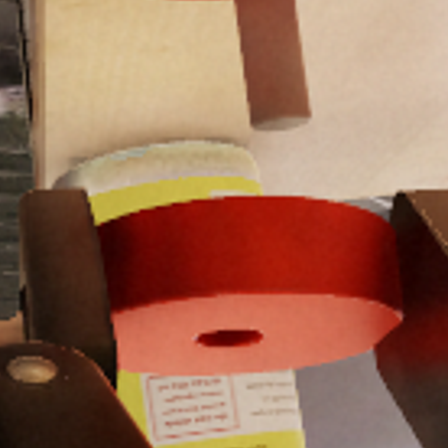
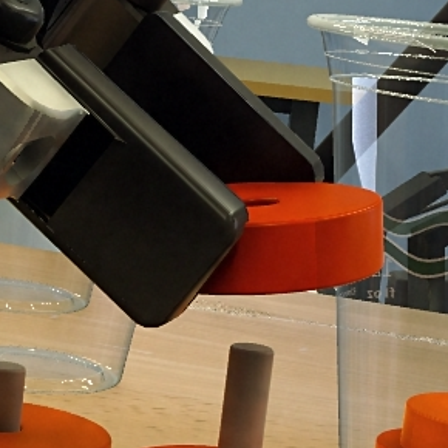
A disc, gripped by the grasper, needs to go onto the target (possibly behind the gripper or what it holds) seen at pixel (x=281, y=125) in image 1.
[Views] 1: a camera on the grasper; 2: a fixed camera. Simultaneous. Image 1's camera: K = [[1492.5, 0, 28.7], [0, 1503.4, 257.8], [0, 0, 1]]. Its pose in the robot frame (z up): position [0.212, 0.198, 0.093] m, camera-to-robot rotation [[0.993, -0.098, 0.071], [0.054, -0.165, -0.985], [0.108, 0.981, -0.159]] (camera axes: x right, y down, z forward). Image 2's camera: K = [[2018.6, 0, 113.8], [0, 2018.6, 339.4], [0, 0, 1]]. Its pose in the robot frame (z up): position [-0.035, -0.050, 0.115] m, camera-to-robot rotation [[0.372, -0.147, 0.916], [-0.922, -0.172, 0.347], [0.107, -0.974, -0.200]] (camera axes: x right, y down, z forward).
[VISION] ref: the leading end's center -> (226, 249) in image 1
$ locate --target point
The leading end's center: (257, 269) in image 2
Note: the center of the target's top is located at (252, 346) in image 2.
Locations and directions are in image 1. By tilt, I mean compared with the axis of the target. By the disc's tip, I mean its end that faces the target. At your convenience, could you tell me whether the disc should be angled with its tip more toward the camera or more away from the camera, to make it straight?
Toward
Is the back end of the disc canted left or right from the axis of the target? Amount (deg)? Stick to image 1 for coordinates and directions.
left, 3°
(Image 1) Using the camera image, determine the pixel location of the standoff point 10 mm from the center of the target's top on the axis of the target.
(293, 213)
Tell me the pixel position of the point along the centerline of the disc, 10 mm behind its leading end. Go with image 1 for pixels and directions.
(233, 337)
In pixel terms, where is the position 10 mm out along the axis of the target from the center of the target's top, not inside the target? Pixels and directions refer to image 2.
(260, 282)
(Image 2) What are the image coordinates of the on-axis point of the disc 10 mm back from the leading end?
(255, 202)
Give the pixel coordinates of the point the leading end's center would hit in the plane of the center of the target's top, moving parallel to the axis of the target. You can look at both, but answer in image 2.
(246, 356)
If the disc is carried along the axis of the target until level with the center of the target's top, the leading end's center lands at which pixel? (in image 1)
(212, 135)
